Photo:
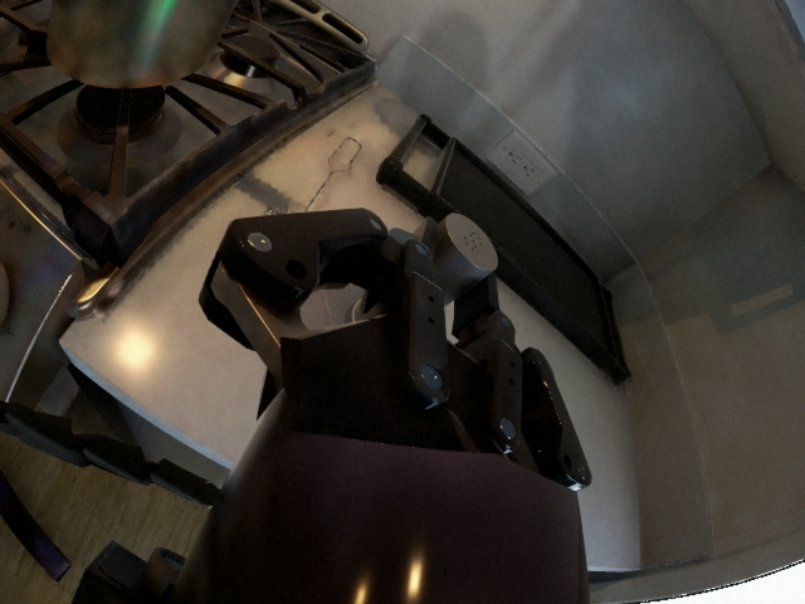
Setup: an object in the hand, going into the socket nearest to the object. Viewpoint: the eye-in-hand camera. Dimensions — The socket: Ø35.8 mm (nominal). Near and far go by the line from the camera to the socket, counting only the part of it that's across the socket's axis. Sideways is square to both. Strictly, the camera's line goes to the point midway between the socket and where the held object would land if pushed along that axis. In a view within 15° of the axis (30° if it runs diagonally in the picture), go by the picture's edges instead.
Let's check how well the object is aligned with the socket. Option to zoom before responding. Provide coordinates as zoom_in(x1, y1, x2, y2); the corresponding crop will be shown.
zoom_in(290, 160, 510, 380)
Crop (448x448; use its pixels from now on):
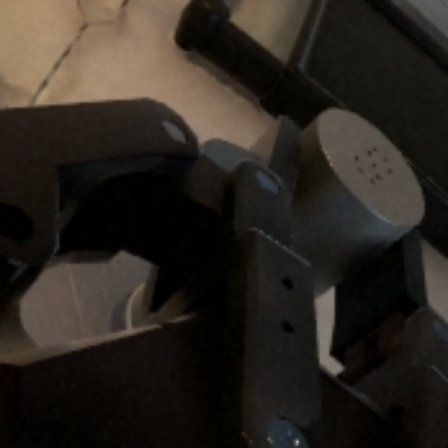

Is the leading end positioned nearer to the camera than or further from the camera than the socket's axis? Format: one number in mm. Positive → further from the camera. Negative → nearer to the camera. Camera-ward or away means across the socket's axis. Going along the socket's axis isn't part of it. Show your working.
Leading end at x=175, y=332, socket at x=164, y=341
Gap along the axis ≈ 9.5 mm
Pushed straight in, it lands at x=158, y=347
Its miss has a component of 8.0 px nearer to the camera
Scale that way ≈ 2.52 px/mm
Offset = 8.0 / 2.52 = 3.2 mm
Answer: -3.2

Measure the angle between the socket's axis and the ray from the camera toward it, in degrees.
42

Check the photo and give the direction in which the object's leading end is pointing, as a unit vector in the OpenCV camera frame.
[-0.58, 0.49, 0.65]

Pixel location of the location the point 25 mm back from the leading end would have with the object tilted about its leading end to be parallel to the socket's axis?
x=226, y=290
